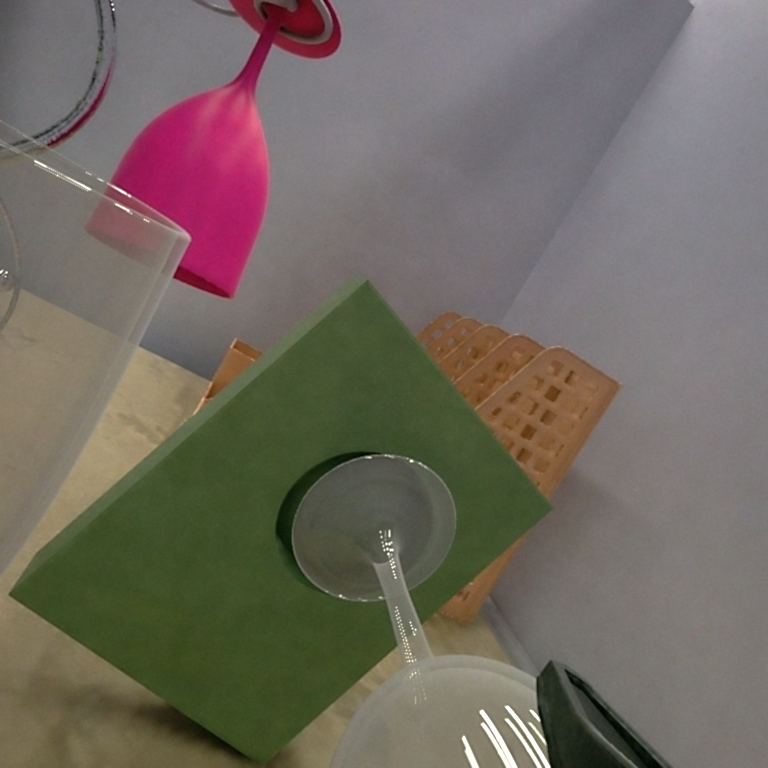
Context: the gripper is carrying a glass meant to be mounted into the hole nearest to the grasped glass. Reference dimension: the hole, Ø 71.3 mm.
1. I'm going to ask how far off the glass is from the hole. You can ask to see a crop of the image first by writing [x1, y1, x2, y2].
[170, 318, 620, 768]
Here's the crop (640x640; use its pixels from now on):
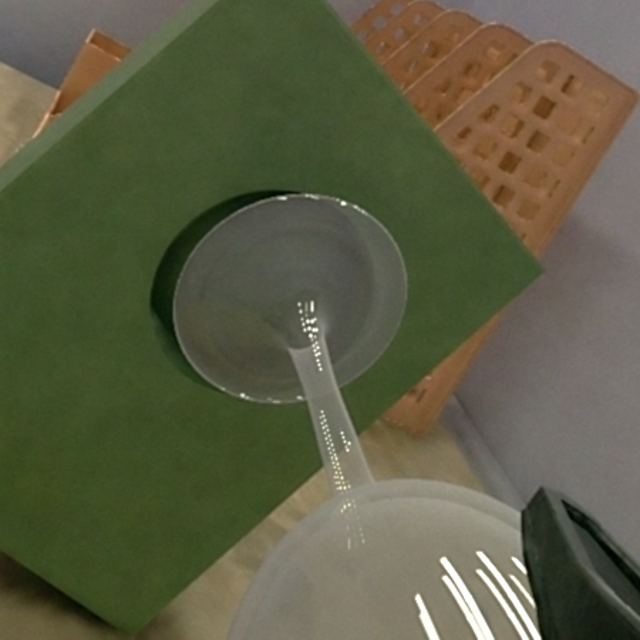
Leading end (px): (292, 300)
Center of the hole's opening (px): (265, 296)
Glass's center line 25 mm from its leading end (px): (309, 352)
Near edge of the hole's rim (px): (226, 199)
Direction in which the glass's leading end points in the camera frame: [-0.19, -0.31, 0.93]
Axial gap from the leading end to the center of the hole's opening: 13.6 mm
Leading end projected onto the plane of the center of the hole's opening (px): (282, 278)
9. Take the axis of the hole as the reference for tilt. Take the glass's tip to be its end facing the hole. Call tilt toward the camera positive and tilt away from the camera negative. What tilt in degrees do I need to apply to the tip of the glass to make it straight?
-2.4°
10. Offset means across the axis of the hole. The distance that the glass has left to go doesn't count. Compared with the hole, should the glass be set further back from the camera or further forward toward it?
Further back
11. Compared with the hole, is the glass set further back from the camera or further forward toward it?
Further forward
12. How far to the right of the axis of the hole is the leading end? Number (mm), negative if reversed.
7.1
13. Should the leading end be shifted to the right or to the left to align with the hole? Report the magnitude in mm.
7.1 mm left
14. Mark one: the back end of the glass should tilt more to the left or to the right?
right
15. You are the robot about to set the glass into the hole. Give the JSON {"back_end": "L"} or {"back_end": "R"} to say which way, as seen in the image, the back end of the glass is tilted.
{"back_end": "L"}
